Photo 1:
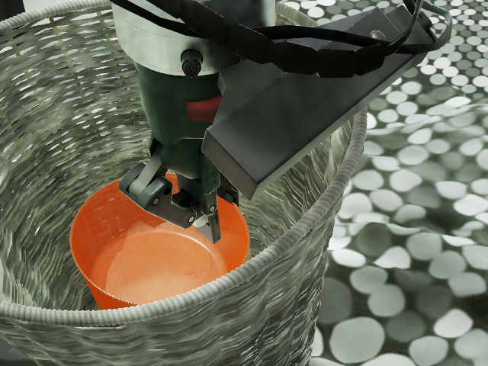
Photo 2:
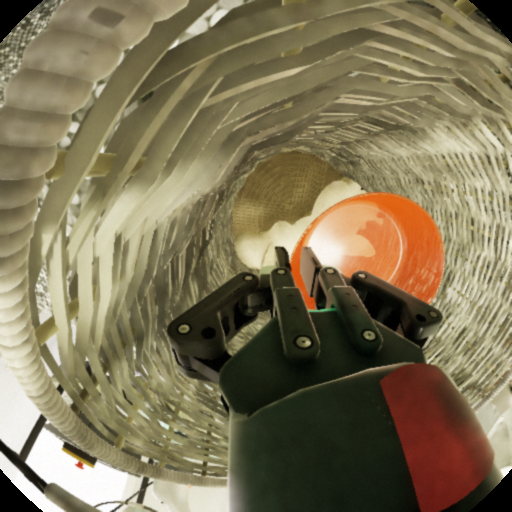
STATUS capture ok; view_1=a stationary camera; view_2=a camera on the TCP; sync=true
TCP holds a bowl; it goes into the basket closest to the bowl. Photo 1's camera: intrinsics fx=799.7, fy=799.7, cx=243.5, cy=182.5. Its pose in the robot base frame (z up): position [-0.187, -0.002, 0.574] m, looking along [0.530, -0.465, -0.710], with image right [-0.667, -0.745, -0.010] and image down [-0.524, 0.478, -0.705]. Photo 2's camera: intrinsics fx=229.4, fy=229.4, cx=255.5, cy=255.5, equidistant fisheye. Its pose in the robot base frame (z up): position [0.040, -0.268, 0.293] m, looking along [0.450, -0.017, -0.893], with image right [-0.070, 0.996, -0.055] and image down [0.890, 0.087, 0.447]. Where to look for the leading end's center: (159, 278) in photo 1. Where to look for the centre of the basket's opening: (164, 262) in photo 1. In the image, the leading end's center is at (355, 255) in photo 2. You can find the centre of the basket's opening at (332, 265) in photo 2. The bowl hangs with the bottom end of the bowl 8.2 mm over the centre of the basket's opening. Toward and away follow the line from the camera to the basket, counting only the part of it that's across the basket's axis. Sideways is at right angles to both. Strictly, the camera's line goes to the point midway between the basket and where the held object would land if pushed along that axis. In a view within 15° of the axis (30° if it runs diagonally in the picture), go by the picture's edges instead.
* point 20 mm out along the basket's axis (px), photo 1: (162, 244)
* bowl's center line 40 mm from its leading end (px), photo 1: (160, 241)
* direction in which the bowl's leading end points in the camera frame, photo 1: [-0.09, 0.71, 0.70]
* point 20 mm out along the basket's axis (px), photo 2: (338, 277)
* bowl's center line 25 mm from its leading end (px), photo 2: (364, 268)
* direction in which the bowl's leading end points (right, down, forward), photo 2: [0.13, -0.38, 0.92]
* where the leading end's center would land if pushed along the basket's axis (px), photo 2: (352, 251)
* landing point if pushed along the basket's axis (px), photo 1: (160, 286)

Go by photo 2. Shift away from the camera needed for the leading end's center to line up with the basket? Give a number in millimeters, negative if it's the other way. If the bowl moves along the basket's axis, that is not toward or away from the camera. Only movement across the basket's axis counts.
1.0

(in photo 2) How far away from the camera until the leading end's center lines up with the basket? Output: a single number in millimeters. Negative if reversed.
1.0

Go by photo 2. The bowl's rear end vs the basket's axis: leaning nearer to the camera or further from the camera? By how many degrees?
nearer, 6 deg

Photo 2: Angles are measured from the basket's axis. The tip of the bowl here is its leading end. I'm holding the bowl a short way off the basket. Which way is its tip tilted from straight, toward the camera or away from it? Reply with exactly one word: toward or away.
away

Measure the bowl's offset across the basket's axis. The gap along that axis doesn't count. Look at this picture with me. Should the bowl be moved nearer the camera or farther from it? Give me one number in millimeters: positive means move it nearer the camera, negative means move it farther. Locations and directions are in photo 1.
-21.1 mm

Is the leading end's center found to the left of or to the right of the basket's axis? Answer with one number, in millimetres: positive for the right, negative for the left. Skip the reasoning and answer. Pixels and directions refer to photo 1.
-5.3
